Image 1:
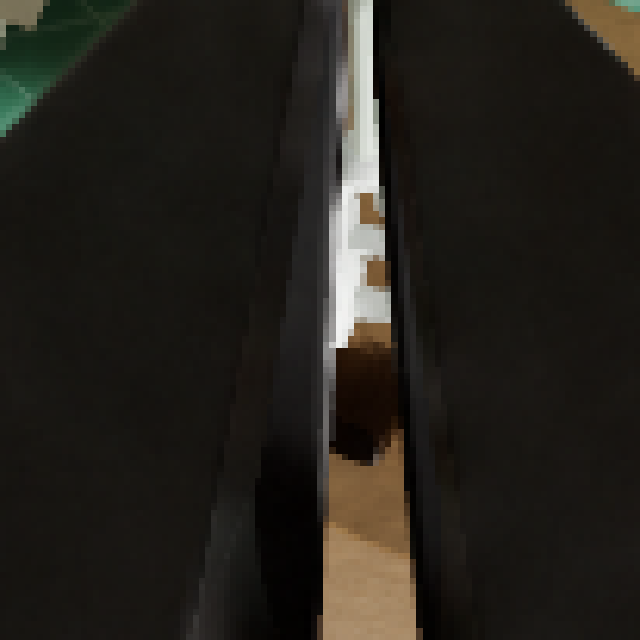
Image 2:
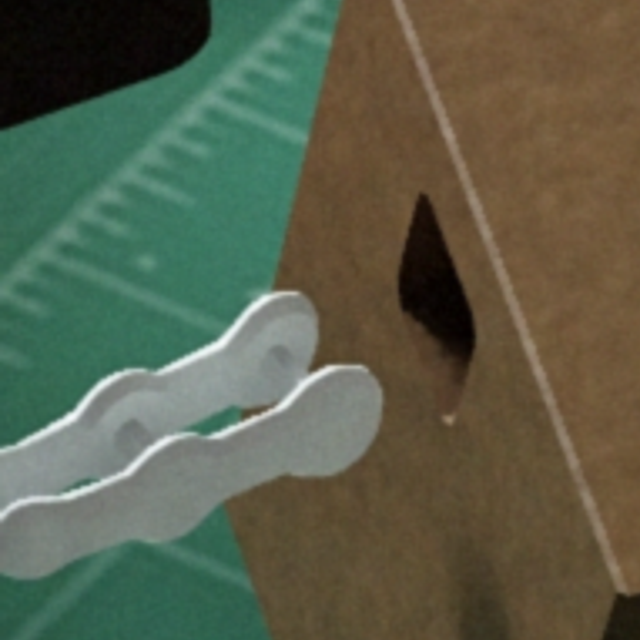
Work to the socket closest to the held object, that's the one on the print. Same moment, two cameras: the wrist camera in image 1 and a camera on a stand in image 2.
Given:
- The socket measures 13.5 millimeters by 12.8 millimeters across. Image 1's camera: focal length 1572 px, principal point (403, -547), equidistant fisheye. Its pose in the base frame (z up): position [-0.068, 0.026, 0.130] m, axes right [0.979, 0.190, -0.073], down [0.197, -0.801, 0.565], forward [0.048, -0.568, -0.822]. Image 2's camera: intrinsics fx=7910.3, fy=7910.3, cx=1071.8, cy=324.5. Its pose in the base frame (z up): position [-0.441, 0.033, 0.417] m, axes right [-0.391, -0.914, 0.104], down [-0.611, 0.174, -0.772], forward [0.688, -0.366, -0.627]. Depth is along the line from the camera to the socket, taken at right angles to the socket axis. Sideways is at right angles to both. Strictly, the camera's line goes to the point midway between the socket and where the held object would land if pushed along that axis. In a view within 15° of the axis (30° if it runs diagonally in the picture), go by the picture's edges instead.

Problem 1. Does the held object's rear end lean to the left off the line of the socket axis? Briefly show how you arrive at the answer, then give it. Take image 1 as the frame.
Leading end at (384, 324)
30 mm back along its center line: (363, 170)
If it were straight, that would be at (449, 191)
The difference has a component of 86.9 px to the left
At about 11.92 px/mm, that's 86.9 / 11.92 = 7.3 mm
Its rear end leans asin(7.3 / 30) = 14° that way, so its leading end points to the right
Answer: Yes
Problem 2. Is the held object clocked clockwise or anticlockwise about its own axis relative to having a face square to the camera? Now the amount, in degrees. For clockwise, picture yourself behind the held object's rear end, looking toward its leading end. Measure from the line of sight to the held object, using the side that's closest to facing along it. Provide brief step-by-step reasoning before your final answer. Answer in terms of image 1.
Across its leading end, its midline runs from (333, 317) to (436, 332)
Square to the camera, that would run from (333, 330) to (436, 318)
So it's rolled about 18° clockwise
Answer: 18 degrees clockwise
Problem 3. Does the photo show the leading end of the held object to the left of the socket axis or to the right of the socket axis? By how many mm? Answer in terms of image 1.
0.6 mm right
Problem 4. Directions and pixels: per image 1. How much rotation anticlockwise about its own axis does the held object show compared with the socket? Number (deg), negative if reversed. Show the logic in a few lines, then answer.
Across its leading end, its midline runs from (333, 317) to (436, 332)
Matched to the socket, that would run from (336, 309) to (433, 340)
So it's rolled about 11° anticlockwise
Answer: 11
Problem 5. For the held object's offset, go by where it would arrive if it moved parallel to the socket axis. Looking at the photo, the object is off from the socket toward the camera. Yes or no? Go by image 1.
No
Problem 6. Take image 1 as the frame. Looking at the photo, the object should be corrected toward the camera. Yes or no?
Yes
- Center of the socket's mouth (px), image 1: (345, 391)
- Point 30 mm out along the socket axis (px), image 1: (402, 273)
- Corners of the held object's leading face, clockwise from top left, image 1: (342, 282), (443, 297), (428, 367), (325, 352)
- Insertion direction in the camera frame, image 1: [-0.19, 0.80, 0.57]
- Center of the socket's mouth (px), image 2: (435, 310)
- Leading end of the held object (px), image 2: (348, 366)
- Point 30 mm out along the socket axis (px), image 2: (15, 387)
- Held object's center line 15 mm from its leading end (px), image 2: (164, 443)
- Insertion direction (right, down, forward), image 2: [0.91, -0.17, 0.37]
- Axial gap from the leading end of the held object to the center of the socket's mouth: 5.1 mm
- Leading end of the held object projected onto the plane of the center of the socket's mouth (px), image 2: (418, 353)
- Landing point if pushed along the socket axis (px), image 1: (375, 343)
